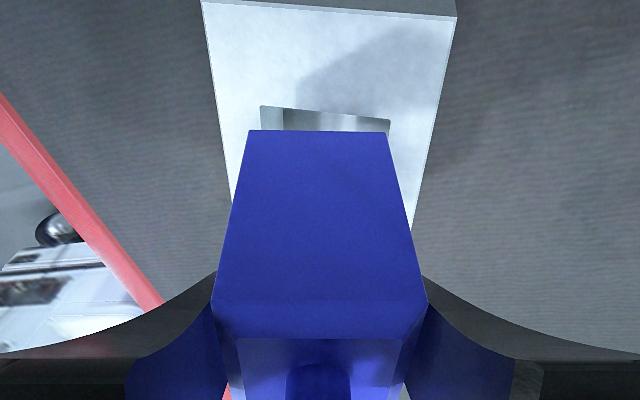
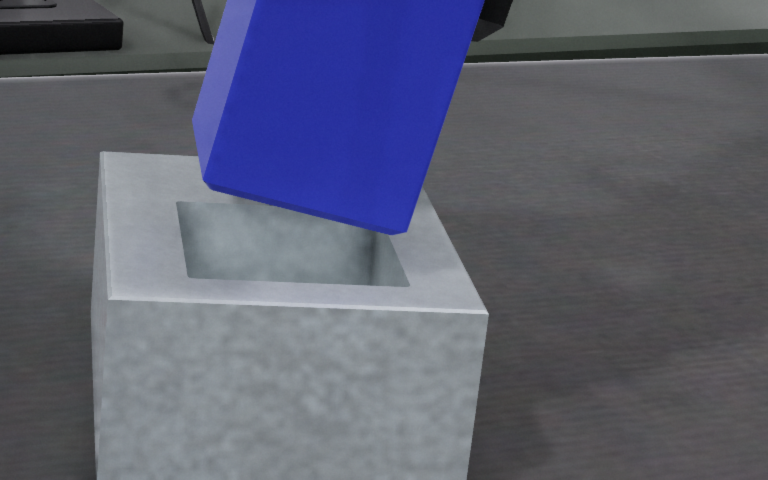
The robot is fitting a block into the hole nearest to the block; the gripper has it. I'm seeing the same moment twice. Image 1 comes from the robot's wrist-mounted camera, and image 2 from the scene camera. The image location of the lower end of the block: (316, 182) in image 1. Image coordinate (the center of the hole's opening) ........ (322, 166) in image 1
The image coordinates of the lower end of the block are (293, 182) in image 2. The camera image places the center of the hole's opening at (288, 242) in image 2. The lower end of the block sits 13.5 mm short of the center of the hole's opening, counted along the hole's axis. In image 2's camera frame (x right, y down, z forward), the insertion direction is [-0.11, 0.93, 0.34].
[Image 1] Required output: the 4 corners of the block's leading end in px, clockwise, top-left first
(250, 127), (384, 130), (370, 226), (258, 225)

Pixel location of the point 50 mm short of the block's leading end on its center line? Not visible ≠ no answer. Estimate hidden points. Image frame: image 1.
(317, 292)

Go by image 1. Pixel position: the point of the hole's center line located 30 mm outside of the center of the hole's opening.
(306, 217)

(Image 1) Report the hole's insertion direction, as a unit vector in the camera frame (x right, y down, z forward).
[0.19, -0.64, 0.75]

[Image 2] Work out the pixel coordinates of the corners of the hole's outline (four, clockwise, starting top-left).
(175, 201), (377, 210), (411, 287), (187, 278)

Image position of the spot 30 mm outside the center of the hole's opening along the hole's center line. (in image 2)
(300, 114)

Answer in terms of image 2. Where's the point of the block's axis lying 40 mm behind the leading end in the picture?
(346, 13)

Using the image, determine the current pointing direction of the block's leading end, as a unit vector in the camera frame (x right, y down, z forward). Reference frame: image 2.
[-0.30, 0.91, 0.29]

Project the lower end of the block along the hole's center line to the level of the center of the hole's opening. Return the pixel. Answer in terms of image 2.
(287, 238)

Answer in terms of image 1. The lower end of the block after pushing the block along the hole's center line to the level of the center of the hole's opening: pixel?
(322, 161)

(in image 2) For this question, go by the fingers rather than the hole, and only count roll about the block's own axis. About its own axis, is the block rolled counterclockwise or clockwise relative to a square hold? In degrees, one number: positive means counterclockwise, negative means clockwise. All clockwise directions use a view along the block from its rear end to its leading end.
0

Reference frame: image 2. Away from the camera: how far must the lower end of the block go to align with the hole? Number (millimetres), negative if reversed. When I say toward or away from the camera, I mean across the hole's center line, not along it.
-3

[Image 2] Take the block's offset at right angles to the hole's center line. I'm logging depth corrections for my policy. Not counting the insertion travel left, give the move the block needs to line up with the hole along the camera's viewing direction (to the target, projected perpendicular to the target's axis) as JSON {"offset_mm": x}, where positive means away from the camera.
{"offset_mm": -3}

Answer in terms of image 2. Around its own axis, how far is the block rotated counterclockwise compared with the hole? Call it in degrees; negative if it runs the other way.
-1

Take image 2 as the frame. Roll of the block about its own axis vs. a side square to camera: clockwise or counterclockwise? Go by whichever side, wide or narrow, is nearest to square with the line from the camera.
counterclockwise

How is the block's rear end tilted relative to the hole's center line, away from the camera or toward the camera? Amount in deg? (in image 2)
away, 2 deg

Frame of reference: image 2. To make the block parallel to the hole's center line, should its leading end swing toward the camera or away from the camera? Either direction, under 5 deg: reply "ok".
ok

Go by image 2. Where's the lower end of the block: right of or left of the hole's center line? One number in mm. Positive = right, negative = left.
0

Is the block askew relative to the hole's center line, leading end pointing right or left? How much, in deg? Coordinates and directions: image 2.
left, 12 deg

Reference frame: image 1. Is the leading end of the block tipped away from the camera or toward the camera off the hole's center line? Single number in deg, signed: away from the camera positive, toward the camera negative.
3

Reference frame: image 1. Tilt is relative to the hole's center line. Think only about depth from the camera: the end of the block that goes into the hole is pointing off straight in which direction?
Away from the camera
